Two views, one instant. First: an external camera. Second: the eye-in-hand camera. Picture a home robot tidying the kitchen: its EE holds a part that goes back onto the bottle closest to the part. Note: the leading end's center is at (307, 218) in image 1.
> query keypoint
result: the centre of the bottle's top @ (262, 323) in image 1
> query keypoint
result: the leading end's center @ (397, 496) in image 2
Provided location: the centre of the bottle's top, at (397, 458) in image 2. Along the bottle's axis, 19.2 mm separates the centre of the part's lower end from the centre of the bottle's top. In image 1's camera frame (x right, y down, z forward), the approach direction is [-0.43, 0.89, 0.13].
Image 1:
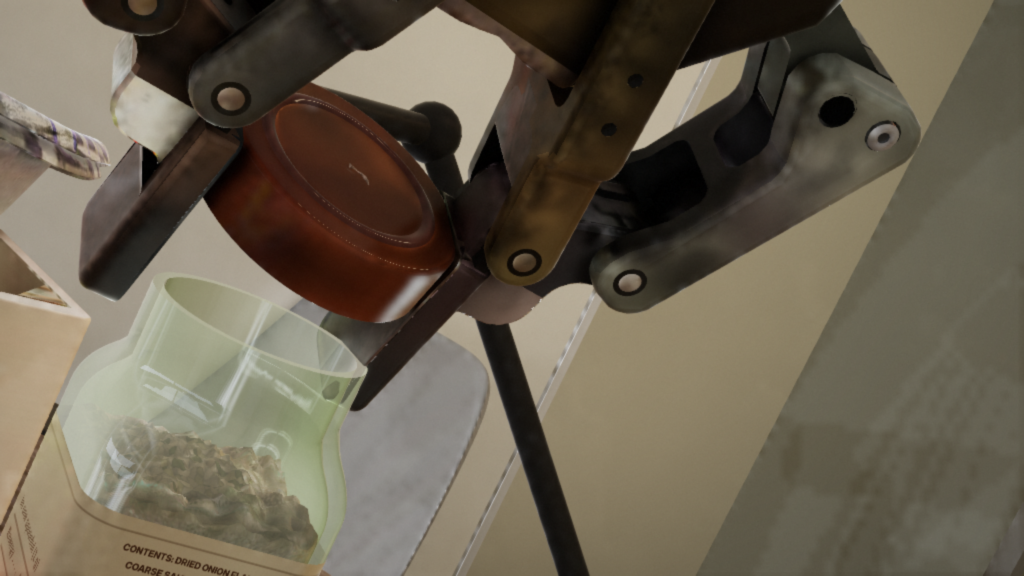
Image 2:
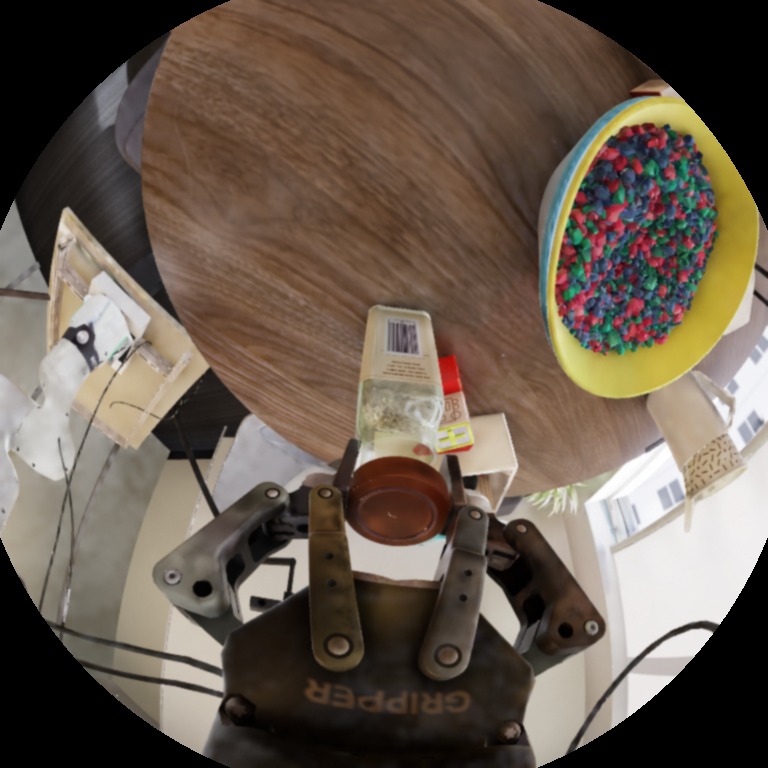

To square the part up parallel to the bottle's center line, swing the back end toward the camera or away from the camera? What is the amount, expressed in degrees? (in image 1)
20° away

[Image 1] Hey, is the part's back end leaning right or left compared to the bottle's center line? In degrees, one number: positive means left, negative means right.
-14
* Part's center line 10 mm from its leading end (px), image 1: (342, 177)
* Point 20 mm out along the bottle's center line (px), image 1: (311, 215)
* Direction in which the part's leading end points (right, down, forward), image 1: [-0.63, 0.66, 0.41]
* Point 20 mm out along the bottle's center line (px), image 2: (397, 497)
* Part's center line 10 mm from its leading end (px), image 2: (396, 512)
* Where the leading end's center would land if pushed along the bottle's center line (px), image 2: (397, 459)
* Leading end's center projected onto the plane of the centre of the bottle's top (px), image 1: (259, 322)

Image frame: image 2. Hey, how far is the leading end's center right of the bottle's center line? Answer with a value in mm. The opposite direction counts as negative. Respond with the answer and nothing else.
0.2
